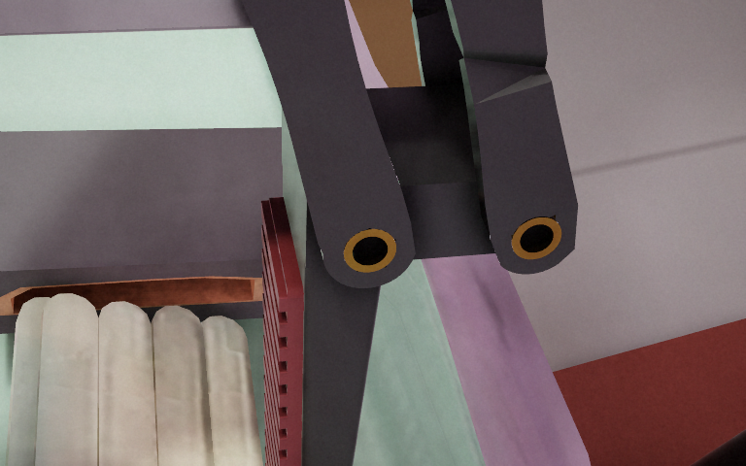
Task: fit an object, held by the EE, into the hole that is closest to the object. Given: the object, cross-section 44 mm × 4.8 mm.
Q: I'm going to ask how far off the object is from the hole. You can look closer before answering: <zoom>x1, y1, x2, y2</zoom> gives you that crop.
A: <zoom>0, 56, 410, 466</zoom>
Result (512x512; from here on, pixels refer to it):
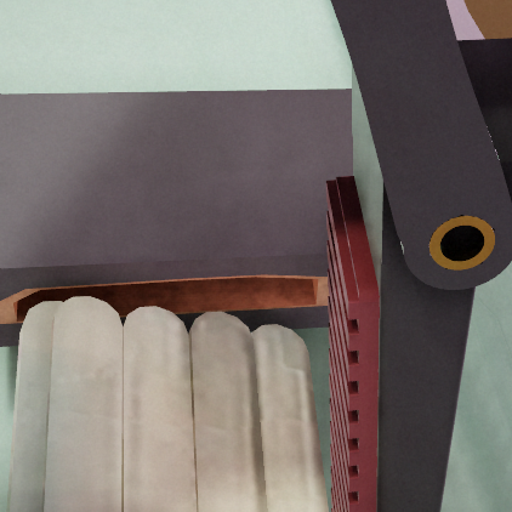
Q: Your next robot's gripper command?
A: Twist the object 17° anticlockwise, as seen from its back end. Then guide it straight in.
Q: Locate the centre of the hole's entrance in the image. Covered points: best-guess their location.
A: [169, 297]
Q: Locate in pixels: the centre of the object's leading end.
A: [171, 314]
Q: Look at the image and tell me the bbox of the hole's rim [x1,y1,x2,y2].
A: [13, 277, 318, 321]
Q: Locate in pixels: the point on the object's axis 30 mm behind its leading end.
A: [176, 476]
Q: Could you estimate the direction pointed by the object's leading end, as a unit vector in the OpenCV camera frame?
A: [-0.18, -0.71, 0.68]
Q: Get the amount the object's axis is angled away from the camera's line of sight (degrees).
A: 50°
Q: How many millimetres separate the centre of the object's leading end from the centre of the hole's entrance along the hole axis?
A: 3.0 mm
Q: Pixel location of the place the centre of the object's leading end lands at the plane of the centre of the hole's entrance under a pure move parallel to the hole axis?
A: [171, 300]
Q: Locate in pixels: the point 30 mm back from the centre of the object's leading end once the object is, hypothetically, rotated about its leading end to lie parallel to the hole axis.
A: [179, 478]
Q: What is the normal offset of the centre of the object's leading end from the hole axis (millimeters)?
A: 0.7 mm
